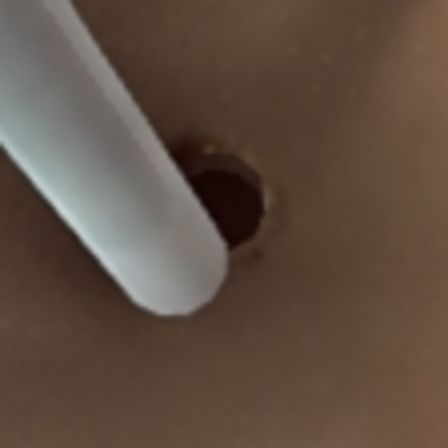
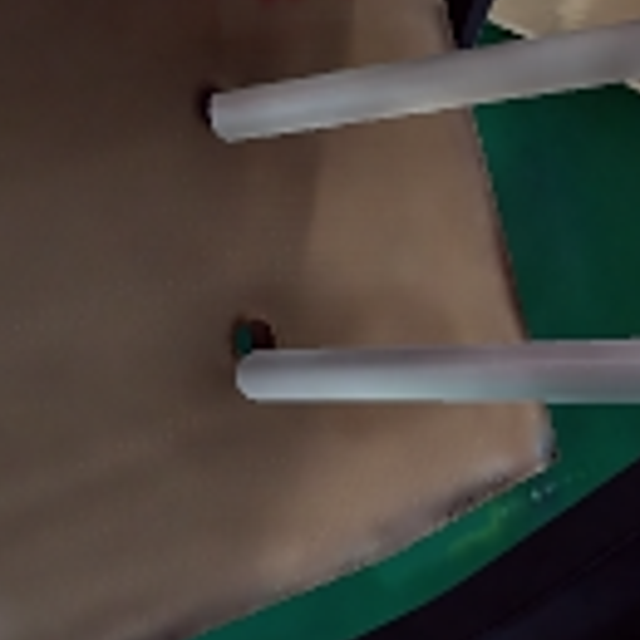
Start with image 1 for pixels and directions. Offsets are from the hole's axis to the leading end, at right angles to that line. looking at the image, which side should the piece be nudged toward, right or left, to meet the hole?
right
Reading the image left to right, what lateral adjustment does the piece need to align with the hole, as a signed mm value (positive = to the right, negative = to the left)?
+2 mm
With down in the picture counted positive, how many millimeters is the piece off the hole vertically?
3 mm
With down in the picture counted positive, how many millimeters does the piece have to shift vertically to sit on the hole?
-3 mm
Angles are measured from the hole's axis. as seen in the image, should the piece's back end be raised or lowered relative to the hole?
it should be lowered.
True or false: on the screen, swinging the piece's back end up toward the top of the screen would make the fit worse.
True
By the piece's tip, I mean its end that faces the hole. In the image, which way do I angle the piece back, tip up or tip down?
Tip up
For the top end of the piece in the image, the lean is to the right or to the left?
left
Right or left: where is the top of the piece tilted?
left
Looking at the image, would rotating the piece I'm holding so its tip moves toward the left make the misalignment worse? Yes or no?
No
